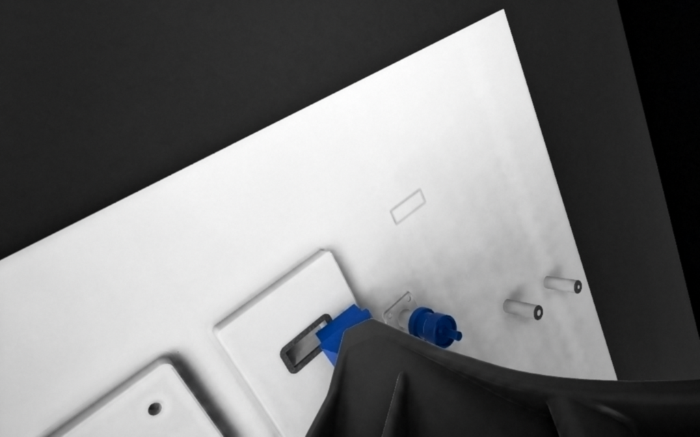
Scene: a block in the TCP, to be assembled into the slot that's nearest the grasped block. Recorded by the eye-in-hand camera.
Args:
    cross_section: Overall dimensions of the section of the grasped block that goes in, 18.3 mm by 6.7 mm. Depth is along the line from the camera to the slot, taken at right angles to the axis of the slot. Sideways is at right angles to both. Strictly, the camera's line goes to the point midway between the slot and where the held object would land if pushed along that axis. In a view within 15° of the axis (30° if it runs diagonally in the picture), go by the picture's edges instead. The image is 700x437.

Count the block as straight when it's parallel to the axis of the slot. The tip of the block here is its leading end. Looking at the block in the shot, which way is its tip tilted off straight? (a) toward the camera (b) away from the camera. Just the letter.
b

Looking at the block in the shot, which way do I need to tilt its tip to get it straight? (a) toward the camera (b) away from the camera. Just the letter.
a

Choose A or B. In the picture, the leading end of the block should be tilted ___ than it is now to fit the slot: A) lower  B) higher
A

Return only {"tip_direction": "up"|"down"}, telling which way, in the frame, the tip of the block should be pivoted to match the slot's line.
{"tip_direction": "down"}

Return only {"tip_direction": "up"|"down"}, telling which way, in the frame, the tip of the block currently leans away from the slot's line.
{"tip_direction": "up"}

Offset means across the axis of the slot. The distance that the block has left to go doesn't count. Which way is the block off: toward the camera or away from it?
Away from the camera, 6 mm.

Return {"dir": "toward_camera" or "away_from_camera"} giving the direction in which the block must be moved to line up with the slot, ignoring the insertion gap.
{"dir": "toward_camera"}

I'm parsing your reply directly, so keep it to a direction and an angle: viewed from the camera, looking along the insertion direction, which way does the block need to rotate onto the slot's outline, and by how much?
clockwise 5.1°

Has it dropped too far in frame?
No

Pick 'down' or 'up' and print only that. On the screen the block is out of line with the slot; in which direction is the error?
up

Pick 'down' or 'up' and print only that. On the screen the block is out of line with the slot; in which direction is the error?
up
